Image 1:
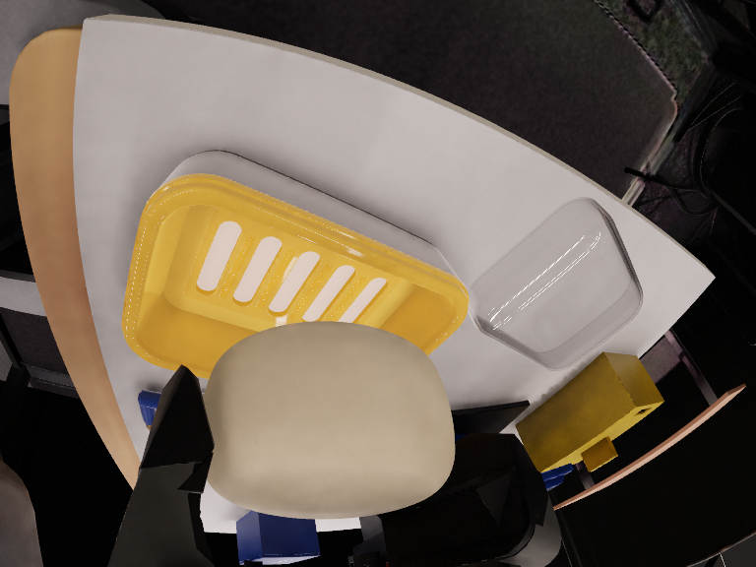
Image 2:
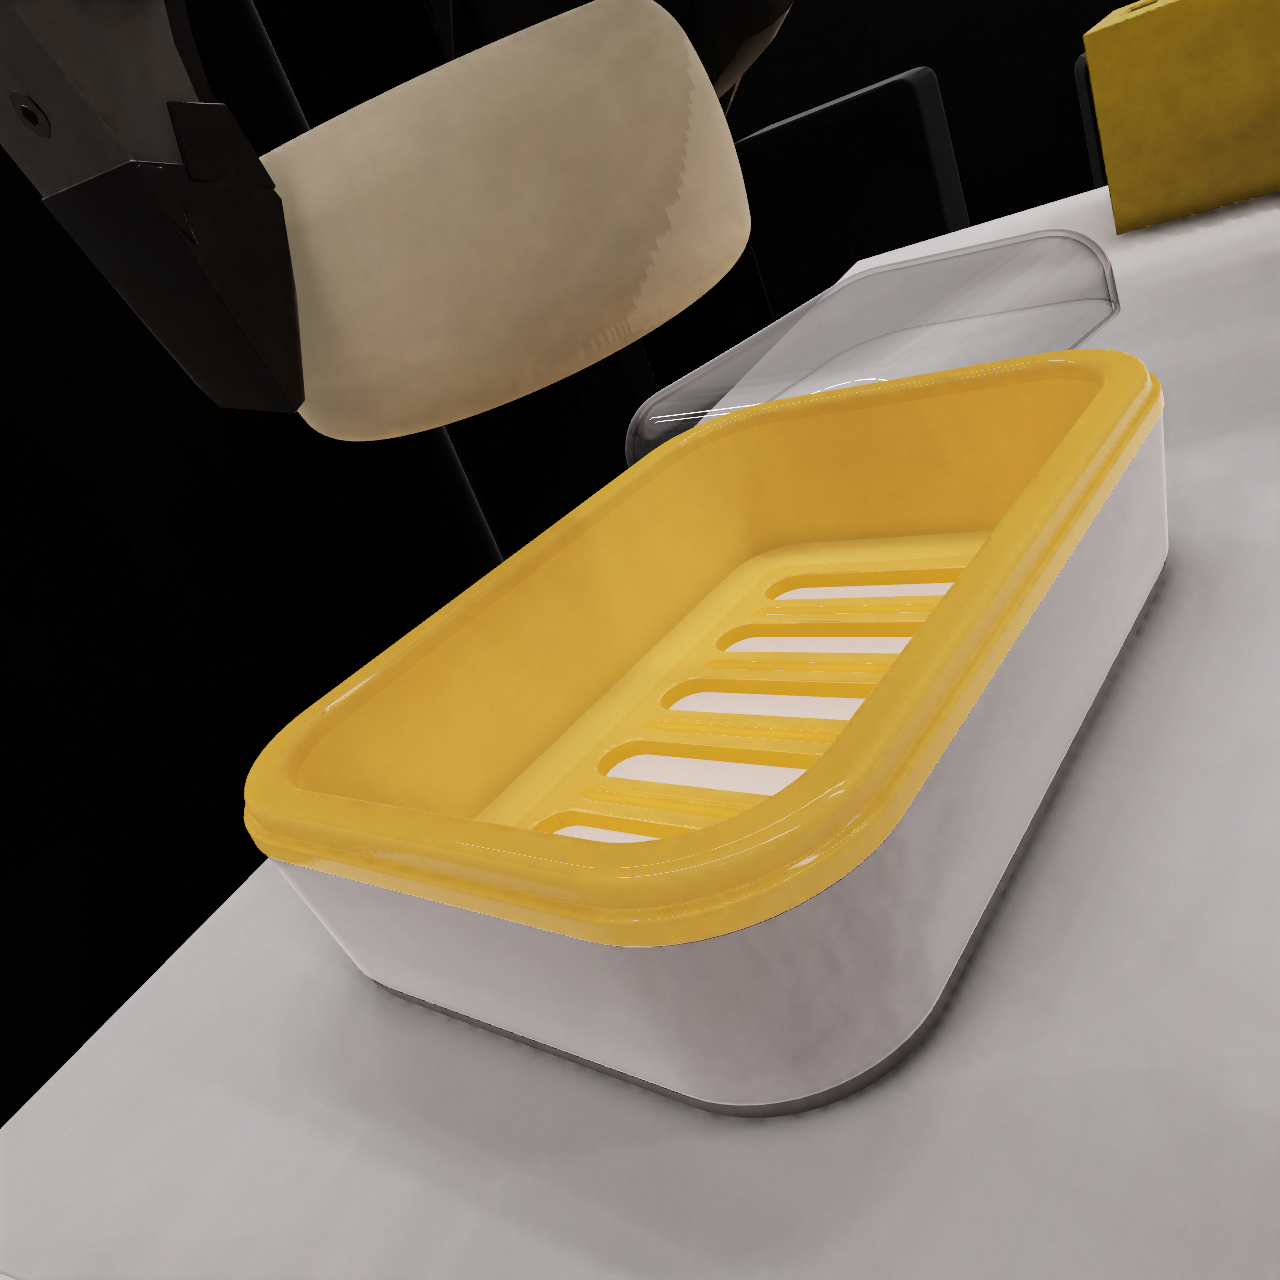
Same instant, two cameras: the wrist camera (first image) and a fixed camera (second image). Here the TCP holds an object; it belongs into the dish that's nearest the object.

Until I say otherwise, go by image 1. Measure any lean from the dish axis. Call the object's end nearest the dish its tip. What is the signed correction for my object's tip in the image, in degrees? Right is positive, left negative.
-6°
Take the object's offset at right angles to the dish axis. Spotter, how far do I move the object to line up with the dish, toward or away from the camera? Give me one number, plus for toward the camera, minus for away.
-15.6 mm
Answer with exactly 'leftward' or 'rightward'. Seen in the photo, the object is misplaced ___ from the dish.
rightward
